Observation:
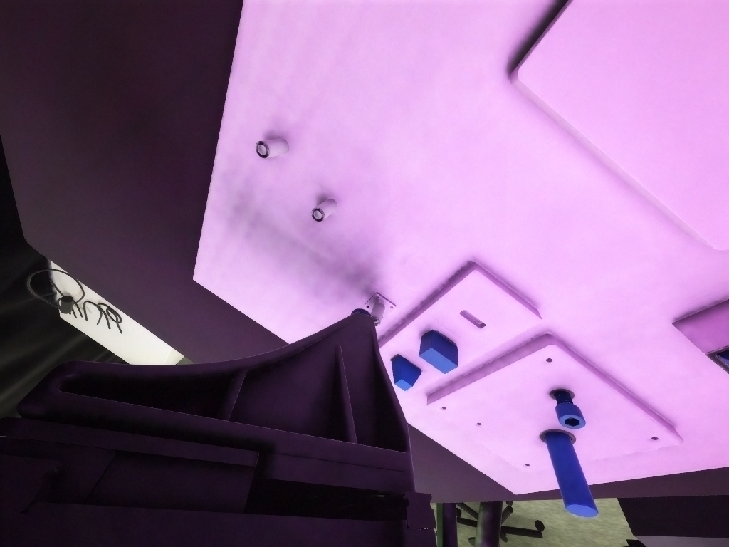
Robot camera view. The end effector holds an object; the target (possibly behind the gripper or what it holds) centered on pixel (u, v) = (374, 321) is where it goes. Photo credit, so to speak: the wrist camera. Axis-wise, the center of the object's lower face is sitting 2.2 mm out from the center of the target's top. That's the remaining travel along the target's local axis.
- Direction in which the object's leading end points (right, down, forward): [0.28, -0.49, 0.82]

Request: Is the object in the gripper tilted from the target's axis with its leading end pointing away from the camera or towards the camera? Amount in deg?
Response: Away, 1°
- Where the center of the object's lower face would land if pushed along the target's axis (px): [362, 314]
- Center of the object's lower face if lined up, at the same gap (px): [373, 324]

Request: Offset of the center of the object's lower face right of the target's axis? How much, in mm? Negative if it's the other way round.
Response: -8.5
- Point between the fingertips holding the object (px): [357, 321]
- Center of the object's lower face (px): [361, 316]

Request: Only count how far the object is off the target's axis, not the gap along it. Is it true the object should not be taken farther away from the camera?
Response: No

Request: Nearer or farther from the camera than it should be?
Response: nearer
